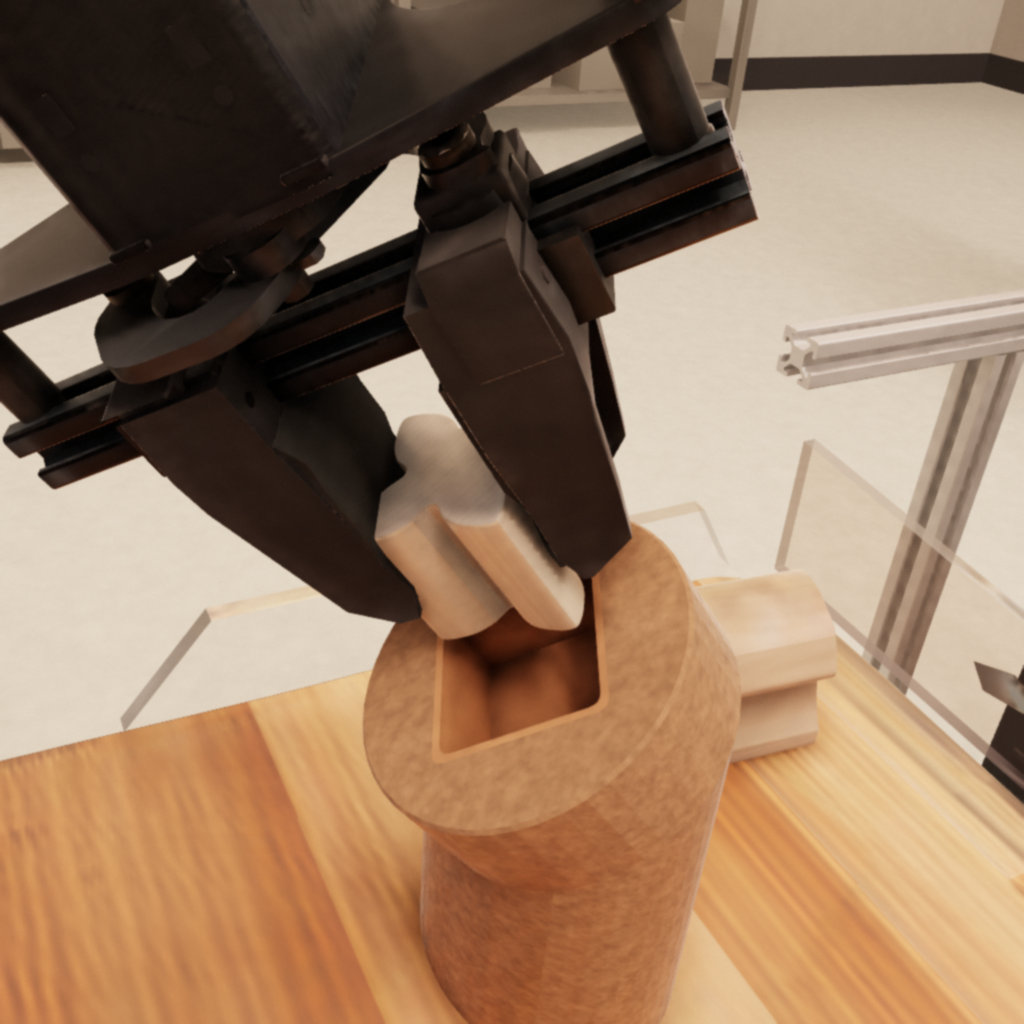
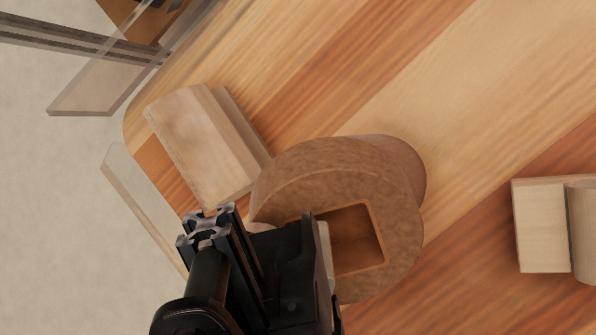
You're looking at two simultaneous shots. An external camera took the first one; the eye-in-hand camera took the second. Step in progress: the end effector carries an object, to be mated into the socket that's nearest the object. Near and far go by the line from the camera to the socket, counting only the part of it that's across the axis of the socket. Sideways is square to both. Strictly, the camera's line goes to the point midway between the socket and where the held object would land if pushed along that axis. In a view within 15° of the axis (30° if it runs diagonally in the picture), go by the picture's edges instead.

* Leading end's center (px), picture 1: (526, 569)
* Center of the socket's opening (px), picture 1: (516, 656)
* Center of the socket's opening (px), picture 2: (335, 243)
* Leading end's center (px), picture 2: (288, 252)
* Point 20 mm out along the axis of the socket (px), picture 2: (342, 291)
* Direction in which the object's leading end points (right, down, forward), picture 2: [-0.02, -0.51, 0.86]
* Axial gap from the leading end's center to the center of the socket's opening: 2 mm
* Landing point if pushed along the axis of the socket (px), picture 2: (288, 249)
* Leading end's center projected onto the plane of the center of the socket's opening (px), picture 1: (531, 575)
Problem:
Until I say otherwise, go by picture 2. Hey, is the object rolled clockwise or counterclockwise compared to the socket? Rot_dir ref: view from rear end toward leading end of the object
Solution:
Clockwise
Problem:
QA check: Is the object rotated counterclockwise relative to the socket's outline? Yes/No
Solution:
No
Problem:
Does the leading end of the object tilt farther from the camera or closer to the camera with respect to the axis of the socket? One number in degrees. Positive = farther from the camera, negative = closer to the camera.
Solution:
1
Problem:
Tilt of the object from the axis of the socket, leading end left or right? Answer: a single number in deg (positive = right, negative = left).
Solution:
0
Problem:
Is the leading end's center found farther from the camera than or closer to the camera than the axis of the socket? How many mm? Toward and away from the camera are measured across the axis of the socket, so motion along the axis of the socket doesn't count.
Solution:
Farther, 1 mm
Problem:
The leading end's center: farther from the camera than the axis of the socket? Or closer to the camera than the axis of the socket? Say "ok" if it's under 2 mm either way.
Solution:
ok
